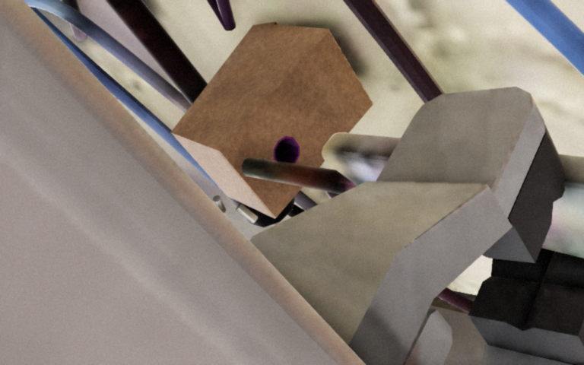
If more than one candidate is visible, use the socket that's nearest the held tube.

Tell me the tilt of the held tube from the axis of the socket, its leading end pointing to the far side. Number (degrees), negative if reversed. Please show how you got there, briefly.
If it were straight, the held tube would be seen about 36° from end-on
It's seen about 34° from end-on
Its rear end leans 36 - 34 = 2° to the near side, so its leading end points to the far side
Final answer: 2
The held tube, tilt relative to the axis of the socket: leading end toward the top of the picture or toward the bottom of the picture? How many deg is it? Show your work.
Leading end at x=249, y=166
50 mm back along its center line: x=386, y=194
If it were straight, that would be at x=383, y=219
The difference has a component of 24.9 px toward the top of the picture
At about 4.95 px/mm, that's 24.9 / 4.95 = 5.0 mm
Its rear end leans asin(5.0 / 50) = 6° that way, so its leading end points toward the bottom of the picture
Final answer: Down, 6 degrees
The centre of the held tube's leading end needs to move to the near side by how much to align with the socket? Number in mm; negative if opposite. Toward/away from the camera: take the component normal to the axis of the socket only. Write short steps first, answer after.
Leading end at x=249, y=166, socket at x=286, y=152
Gap along the axis ≈ 3.4 mm
Pushed straight in, it lands at x=242, y=164
Its miss has a component of 38.0 px to the near side
Scale that way ≈ 2.96 px/mm
Offset = 38.0 / 2.96 = 12.8 mm
Final answer: -12.8
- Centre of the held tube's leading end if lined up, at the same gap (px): x=294, y=154
